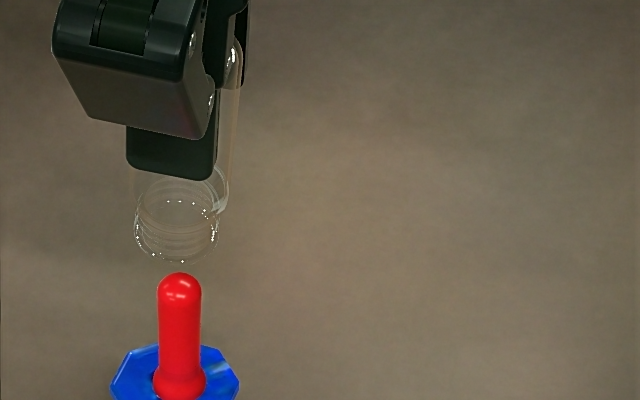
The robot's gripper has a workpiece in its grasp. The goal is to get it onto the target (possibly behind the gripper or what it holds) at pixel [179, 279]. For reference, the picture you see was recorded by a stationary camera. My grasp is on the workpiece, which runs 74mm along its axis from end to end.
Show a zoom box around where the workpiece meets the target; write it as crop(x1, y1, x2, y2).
crop(80, 60, 340, 320)
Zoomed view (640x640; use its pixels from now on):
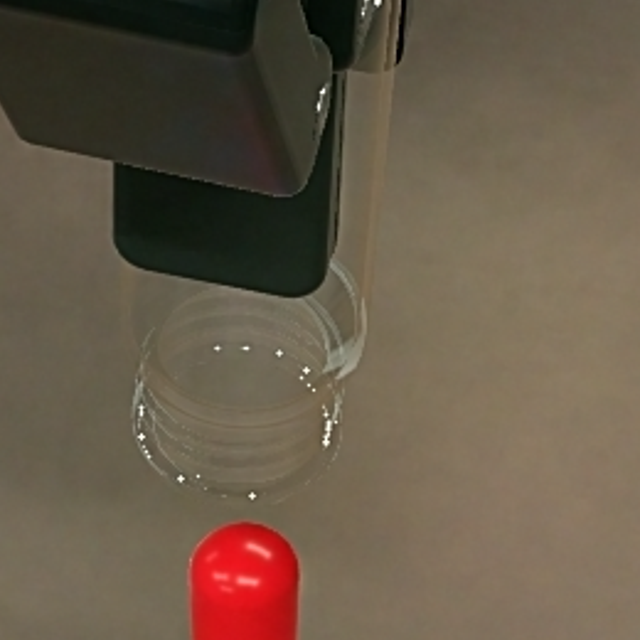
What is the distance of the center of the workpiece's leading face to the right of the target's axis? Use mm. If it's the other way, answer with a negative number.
-1
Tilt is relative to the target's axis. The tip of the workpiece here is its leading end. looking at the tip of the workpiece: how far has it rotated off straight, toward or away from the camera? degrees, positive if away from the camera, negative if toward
+9.8°
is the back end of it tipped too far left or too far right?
right
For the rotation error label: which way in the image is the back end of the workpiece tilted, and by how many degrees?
Right, 2.6°
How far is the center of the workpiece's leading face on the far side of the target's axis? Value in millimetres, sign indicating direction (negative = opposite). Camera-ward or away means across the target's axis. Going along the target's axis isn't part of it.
-7
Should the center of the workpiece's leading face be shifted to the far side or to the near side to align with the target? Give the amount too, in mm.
Far side, 7 mm
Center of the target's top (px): (244, 541)
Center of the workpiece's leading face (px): (236, 428)
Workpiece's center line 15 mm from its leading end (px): (242, 344)
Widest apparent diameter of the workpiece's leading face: 212 px
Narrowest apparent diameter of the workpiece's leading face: 168 px
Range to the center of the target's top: 58.2 cm
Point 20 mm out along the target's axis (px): (243, 413)
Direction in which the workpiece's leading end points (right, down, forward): [-0.10, 0.62, 0.78]
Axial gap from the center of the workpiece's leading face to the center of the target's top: 25 mm
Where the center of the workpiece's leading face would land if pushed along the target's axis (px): (237, 586)
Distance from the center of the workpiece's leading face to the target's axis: 7 mm
